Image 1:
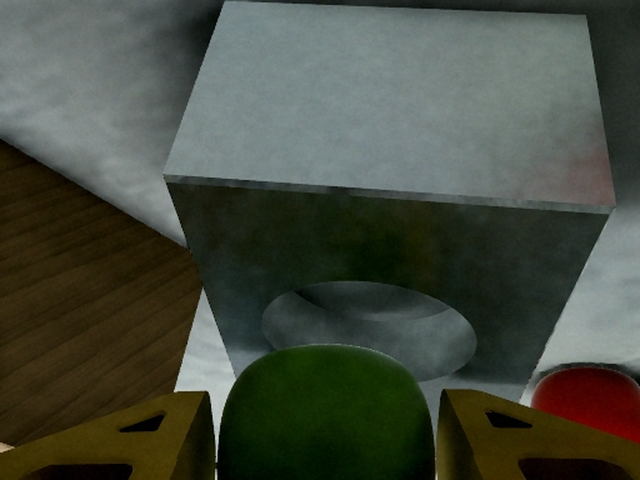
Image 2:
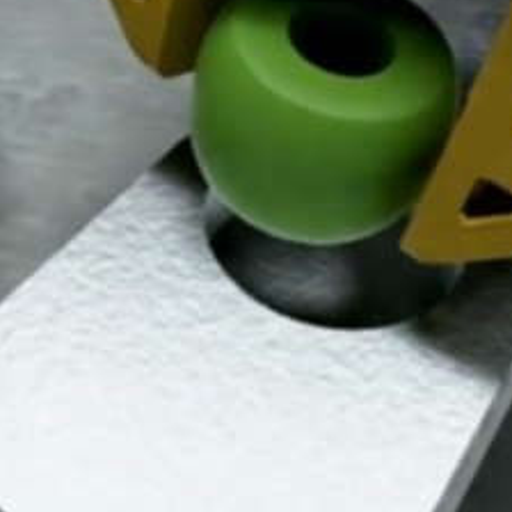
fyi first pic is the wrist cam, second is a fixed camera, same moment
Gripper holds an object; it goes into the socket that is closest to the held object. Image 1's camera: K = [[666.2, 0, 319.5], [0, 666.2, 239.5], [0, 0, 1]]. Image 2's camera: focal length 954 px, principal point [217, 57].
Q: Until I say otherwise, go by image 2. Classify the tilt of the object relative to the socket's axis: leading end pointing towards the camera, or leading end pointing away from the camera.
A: Away
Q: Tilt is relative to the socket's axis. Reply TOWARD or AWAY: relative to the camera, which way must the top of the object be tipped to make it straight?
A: AWAY
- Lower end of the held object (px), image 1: [325, 380]
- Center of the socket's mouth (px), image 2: [334, 219]
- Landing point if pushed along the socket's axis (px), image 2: [295, 201]
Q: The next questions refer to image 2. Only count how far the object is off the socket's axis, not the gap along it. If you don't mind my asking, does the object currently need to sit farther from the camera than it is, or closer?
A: closer
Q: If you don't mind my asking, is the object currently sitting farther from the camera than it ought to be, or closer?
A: farther
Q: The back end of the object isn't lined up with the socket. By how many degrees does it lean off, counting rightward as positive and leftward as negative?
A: +6.7°
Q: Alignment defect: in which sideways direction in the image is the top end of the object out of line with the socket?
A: Right
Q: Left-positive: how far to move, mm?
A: -5 mm
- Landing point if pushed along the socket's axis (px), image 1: [331, 336]
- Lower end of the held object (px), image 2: [301, 161]
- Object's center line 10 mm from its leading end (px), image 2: [320, 102]
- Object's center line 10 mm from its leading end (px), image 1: [326, 450]
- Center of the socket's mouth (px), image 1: [367, 339]
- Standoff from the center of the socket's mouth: 7 mm
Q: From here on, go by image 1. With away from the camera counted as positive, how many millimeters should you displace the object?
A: -1 mm
